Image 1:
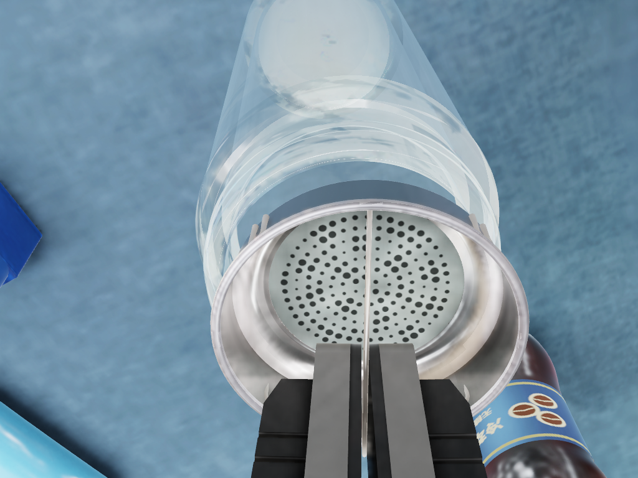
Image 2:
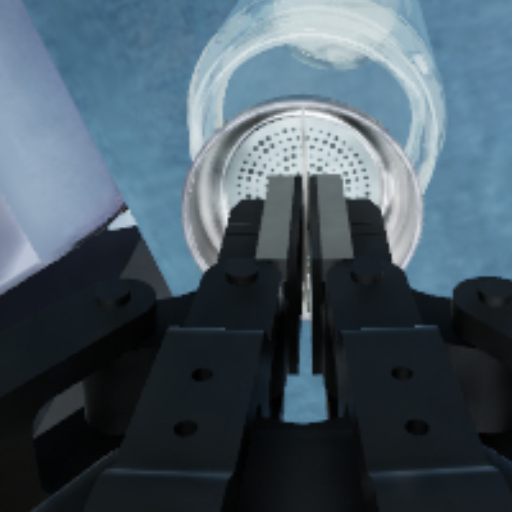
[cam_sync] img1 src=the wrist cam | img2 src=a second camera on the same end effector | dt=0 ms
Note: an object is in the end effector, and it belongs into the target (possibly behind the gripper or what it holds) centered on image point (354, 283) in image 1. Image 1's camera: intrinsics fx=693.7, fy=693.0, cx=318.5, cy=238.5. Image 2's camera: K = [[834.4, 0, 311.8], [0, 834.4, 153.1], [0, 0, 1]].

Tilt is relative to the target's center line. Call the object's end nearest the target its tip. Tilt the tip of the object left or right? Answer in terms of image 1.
Left
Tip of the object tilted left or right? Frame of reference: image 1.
Right
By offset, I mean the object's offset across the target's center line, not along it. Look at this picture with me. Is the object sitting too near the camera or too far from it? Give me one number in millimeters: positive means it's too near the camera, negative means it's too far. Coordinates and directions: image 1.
+6 mm
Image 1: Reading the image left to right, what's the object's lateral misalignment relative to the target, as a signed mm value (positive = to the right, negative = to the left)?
+2 mm
